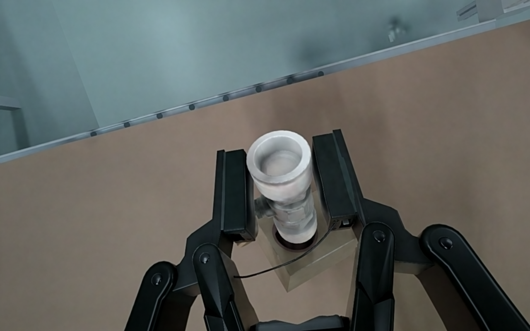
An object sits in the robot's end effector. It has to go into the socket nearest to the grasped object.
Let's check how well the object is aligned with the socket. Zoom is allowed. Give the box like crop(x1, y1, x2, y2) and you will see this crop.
crop(170, 20, 430, 280)
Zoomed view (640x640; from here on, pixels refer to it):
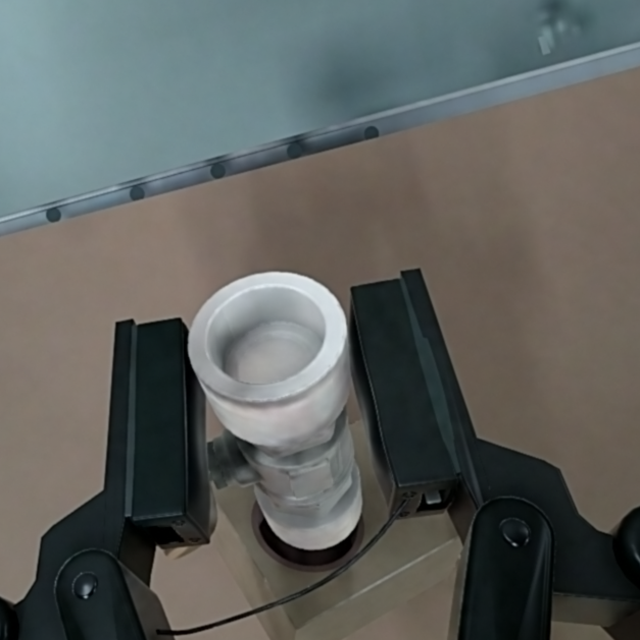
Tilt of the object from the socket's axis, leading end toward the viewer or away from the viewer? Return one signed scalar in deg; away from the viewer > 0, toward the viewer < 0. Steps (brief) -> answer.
Leading end at (312, 501)
50 mm back along its center line: (294, 436)
If it were straight, that would be at (329, 398)
The difference has a component of 37.5 px toward the viewer
At about 2.55 px/mm, that's 37.5 / 2.55 = 14.7 mm
Its back end leans asin(14.7 / 50) = 17° that way, so its leading end points away from the viewer
Answer: 17
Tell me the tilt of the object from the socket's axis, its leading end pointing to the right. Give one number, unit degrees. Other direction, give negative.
9
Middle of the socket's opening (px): (307, 520)
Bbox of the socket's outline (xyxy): [257, 480, 357, 565]
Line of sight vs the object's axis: 21 deg
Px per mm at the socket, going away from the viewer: 2.4
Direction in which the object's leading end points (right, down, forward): [0.20, 0.55, 0.81]
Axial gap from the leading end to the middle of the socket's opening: 12.4 mm
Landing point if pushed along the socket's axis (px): (308, 521)
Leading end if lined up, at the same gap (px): (310, 499)
